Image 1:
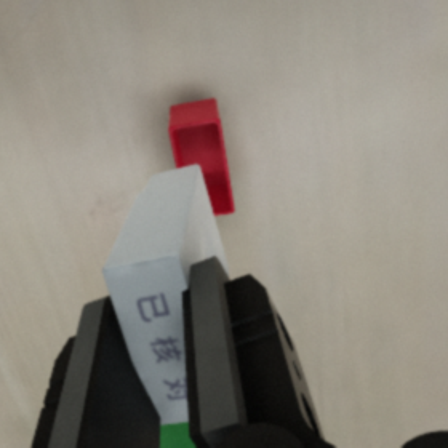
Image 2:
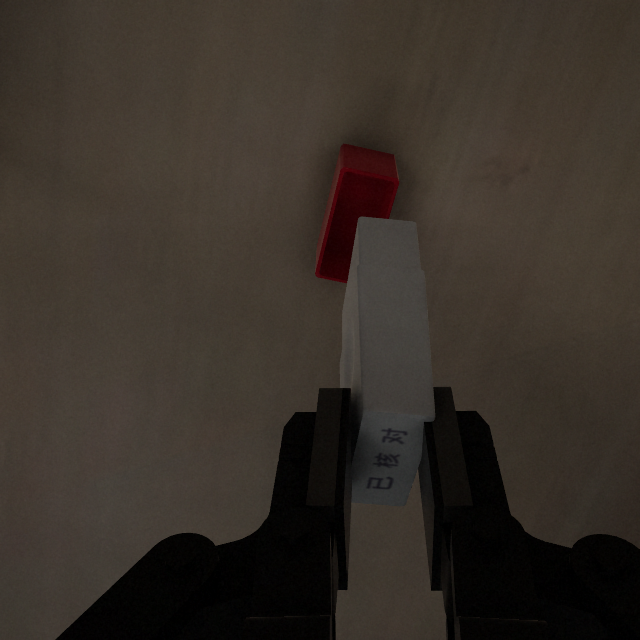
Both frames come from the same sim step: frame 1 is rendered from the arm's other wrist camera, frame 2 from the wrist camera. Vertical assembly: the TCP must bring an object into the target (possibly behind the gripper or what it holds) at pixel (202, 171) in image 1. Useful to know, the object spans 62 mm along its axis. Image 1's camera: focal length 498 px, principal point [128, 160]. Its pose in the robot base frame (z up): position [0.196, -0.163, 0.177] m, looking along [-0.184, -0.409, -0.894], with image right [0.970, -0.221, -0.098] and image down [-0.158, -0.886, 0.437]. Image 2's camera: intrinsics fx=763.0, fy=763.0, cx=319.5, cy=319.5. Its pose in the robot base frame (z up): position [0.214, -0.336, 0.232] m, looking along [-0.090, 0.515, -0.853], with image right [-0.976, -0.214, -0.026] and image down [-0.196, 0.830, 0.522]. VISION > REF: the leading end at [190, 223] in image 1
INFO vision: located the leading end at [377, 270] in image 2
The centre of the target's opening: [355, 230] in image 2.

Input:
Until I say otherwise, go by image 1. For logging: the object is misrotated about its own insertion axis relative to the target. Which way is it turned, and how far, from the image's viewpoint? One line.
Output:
counterclockwise 6.2 degrees
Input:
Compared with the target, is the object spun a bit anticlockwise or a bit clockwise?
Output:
anticlockwise
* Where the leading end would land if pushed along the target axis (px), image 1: [189, 179]
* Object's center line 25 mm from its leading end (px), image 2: [380, 336]
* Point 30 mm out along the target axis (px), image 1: [206, 218]
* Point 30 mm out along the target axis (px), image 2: [357, 277]
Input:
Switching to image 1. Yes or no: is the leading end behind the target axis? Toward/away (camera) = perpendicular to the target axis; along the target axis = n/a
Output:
Yes
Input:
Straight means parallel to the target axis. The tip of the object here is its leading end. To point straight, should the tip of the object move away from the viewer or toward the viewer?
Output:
toward
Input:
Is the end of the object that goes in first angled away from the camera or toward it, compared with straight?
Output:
away
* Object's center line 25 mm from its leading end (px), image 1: [182, 258]
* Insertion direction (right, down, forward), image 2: [0.03, -0.52, 0.85]
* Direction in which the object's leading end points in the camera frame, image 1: [0.19, -0.23, 0.95]
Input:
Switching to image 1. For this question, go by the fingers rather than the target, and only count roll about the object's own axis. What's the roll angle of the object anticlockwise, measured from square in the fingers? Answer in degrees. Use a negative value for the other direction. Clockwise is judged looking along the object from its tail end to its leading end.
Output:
-9.3
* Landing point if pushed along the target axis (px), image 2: [373, 227]
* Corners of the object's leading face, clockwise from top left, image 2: [358, 216], [417, 221], [394, 317], [342, 313]
